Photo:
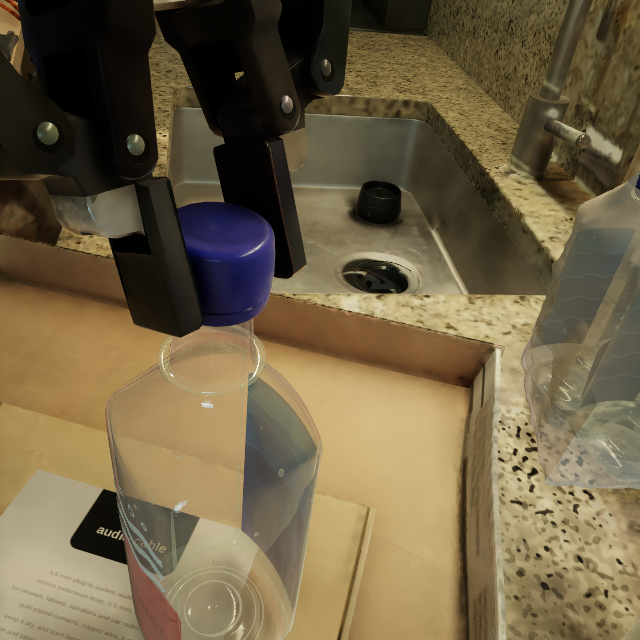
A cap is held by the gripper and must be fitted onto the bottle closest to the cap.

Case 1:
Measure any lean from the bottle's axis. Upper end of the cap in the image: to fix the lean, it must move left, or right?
left
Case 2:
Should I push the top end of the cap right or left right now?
Left
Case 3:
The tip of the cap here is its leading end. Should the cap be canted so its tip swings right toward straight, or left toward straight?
Right
